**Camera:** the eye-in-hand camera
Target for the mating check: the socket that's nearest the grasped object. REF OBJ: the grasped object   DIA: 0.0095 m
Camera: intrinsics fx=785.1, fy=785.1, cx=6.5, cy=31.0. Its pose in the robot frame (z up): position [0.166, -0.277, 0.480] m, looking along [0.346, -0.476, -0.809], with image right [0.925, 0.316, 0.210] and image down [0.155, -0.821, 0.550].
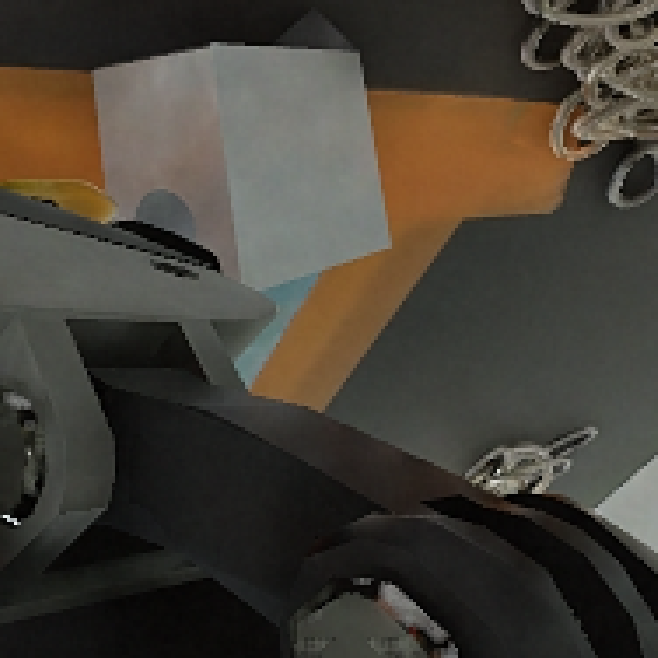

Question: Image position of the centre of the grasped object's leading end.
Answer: x=118, y=207
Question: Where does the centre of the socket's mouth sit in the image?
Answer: x=164, y=227
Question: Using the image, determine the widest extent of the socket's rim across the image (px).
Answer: 78 px
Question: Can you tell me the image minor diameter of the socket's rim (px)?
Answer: 59 px
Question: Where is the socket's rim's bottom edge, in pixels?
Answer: x=172, y=265
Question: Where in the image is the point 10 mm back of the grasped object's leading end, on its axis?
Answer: x=79, y=207
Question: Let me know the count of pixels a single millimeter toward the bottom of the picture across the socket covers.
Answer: 5.7
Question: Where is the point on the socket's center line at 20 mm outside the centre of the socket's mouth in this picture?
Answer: x=89, y=242
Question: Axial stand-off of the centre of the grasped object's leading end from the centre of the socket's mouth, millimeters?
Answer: 8.2 mm
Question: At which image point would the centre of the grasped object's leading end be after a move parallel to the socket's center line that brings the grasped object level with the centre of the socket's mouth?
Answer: x=147, y=202
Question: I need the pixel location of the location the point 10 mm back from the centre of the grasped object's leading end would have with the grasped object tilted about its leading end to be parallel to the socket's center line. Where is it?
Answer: x=79, y=213
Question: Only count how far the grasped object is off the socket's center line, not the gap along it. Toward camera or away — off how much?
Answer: 2.7 mm away from the camera.
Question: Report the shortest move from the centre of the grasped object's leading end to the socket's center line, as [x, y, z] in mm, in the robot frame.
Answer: [1.9, -0.8, 5.1]
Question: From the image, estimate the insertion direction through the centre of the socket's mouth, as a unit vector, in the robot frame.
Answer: [0.93, -0.12, -0.36]
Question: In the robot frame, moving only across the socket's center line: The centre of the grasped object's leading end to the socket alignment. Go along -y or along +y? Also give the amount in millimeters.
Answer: -y, 0.8 mm
